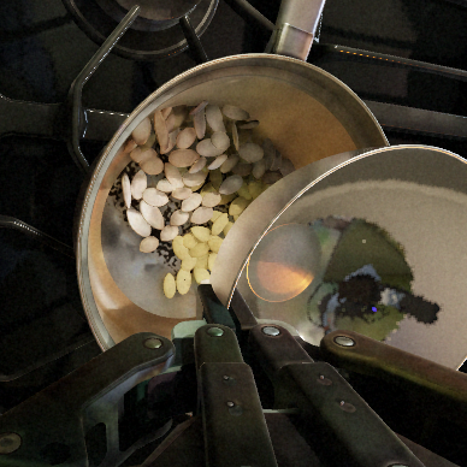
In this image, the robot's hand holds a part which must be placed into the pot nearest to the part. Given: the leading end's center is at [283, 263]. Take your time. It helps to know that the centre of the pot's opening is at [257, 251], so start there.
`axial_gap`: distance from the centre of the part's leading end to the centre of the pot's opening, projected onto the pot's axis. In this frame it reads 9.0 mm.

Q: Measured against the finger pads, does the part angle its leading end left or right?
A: Left
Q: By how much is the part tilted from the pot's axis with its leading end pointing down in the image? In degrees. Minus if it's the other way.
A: -8
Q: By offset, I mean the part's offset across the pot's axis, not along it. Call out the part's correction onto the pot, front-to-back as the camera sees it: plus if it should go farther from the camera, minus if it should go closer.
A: -10.5 mm
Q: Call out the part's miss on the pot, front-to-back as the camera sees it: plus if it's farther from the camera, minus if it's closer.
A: +10.5 mm
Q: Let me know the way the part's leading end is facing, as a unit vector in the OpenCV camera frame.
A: [-0.27, -0.36, 0.89]
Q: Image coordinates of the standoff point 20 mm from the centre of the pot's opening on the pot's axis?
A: [280, 258]
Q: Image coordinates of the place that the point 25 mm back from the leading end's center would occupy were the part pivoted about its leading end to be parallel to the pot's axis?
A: [317, 274]
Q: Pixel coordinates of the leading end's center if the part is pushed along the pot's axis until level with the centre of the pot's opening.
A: [273, 259]
